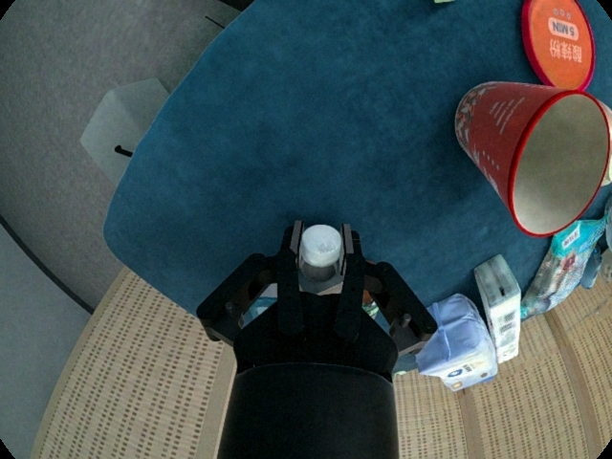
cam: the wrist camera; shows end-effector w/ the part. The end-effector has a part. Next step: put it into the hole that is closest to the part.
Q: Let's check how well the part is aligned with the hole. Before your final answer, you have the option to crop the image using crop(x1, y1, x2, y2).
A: crop(270, 200, 370, 300)
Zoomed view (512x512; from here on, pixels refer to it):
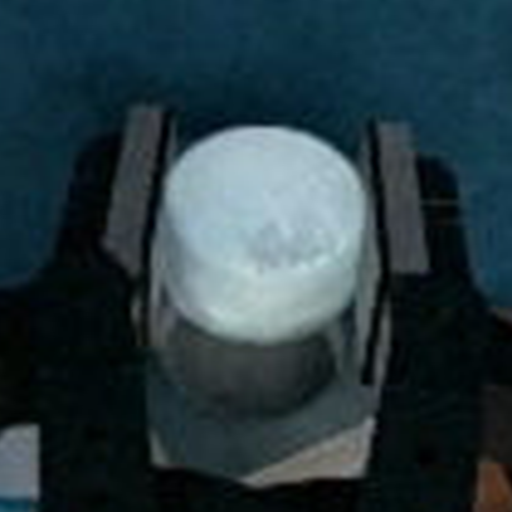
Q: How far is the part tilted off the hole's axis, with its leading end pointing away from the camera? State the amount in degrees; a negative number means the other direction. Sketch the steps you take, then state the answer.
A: If it were straight, the part would be seen about 35° from end-on
It's seen about 39° from end-on
Its rear end leans 39 - 35 = 4° further from the camera, so its leading end points nearer to the camera
=> -4
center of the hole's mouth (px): (251, 338)
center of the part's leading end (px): (259, 265)
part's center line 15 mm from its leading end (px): (264, 200)
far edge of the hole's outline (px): (259, 262)
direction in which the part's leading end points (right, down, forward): [-0.01, 0.70, 0.71]
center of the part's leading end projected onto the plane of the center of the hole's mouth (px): (251, 339)
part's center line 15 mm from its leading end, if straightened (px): (265, 206)
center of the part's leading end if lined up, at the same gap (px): (259, 264)
